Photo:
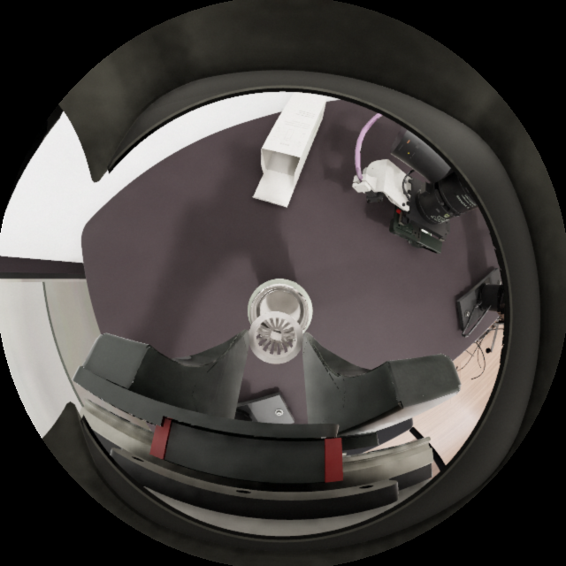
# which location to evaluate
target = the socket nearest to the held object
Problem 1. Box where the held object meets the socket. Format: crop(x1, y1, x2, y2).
crop(210, 250, 370, 410)
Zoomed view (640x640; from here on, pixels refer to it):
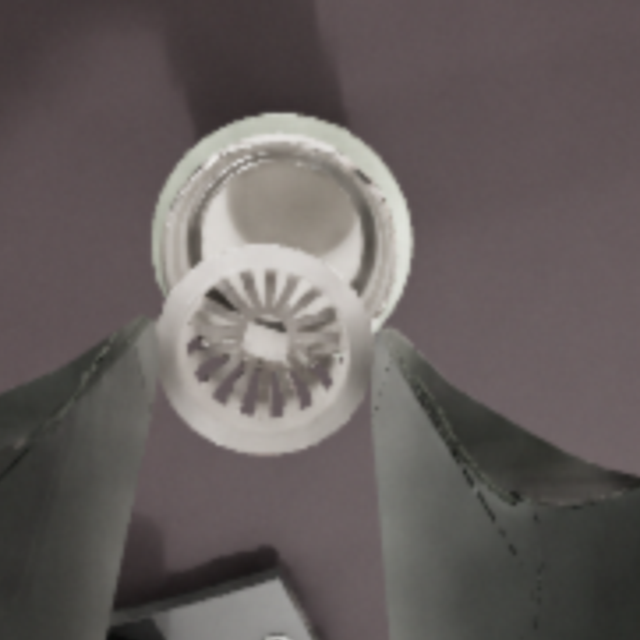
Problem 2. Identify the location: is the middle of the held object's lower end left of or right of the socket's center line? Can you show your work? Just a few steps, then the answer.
Leading end at (267, 332), socket at (277, 257)
Gap along the axis ≈ 0.5 mm
Pushed straight in, it lands at (267, 331)
Its miss has a component of 10.4 px left
Scale that way ≈ 4.74 px/mm
Offset = 10.4 / 4.74 = 2.2 mm
Answer: left
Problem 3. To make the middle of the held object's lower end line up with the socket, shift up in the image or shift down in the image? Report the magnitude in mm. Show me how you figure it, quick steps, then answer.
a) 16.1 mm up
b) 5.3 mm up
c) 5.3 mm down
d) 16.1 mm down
Leading end at (267, 332), socket at (277, 257)
Gap along the axis ≈ 0.5 mm
Pushed straight in, it lands at (267, 331)
Its miss has a component of 74.0 px down in the image
Scale that way ≈ 4.6 px/mm
Offset = 74.0 / 4.6 = 16.1 mm
Answer: a
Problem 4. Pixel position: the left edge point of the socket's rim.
(164, 256)
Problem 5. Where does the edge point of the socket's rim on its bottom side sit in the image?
(278, 366)
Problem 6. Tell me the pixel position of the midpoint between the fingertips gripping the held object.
(264, 316)
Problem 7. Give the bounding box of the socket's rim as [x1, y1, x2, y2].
[166, 144, 391, 365]
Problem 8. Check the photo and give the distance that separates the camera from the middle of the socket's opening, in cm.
16.6 cm
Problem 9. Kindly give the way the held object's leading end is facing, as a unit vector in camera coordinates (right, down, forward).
[0.02, 0.00, 1.00]
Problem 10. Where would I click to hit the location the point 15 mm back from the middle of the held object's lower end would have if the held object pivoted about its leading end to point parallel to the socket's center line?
(263, 352)
